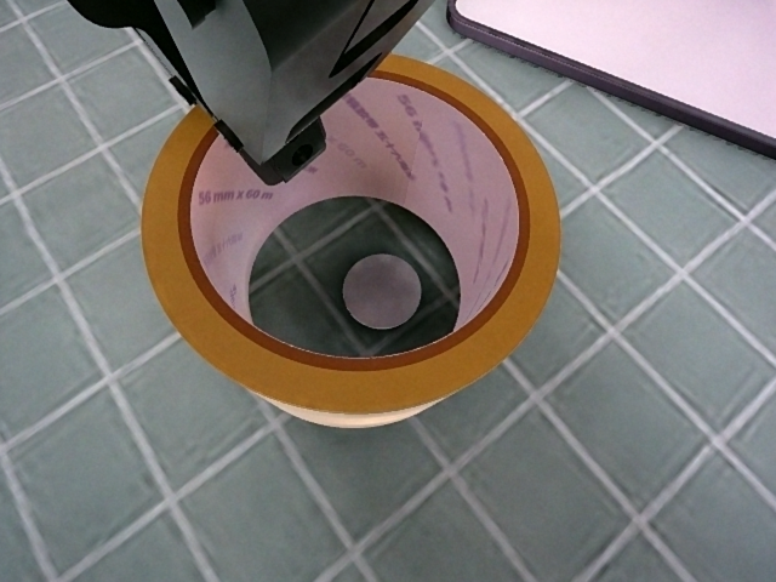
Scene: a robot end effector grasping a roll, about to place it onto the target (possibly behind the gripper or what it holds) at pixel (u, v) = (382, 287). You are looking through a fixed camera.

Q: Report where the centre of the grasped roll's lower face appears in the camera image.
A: (356, 285)
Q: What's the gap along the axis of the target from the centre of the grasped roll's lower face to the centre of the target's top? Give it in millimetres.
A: 4.8 mm
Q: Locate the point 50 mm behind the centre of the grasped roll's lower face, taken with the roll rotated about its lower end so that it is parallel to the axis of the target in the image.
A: (343, 212)
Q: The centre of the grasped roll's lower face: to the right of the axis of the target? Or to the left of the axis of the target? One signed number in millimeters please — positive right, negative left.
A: -8.9
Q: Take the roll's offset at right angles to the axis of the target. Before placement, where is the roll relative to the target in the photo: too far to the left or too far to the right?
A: It's too far to the left.
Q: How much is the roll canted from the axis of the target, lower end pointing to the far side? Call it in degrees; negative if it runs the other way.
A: -1.2
